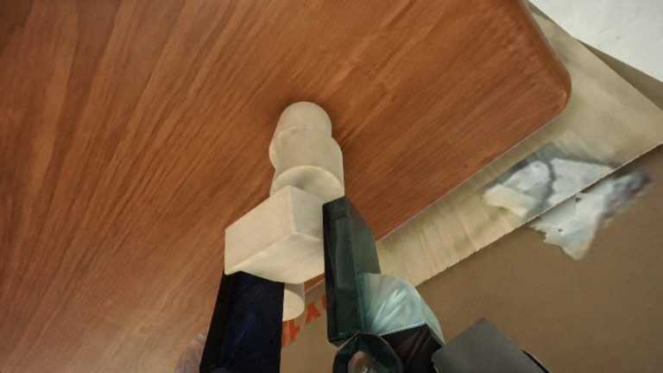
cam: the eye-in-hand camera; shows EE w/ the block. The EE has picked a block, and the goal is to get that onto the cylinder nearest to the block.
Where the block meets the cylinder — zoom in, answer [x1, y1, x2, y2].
[160, 60, 410, 310]
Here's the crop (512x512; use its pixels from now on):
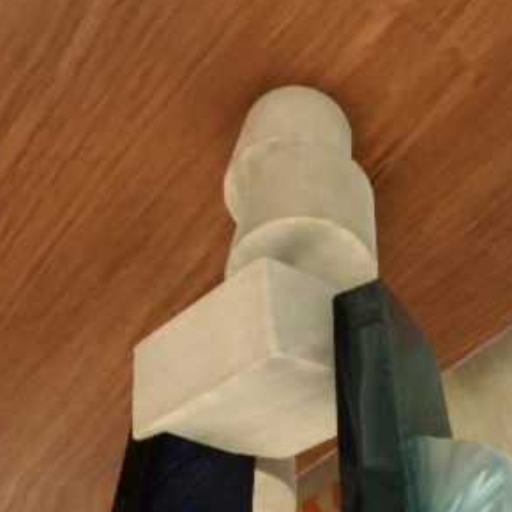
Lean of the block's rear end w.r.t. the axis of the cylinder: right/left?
right
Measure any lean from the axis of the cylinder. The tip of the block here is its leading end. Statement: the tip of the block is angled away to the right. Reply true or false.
false
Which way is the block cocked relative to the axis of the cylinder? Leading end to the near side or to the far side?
near side
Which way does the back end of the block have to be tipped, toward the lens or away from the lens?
Toward the lens
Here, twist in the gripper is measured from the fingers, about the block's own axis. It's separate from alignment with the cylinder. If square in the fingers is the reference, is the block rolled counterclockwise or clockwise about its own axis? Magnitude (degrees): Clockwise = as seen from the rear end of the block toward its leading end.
counterclockwise, 15°
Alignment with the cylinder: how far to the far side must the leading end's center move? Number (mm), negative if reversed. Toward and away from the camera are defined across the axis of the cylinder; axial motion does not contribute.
5
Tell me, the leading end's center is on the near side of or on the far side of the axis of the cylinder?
near side
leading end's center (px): (270, 327)
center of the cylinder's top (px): (302, 284)
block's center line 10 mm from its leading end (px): (276, 388)
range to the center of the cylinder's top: 11.2 cm
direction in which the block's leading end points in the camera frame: [-0.17, -0.82, 0.54]
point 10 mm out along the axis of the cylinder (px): (297, 321)
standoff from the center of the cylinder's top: 18 mm
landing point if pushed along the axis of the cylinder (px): (282, 258)
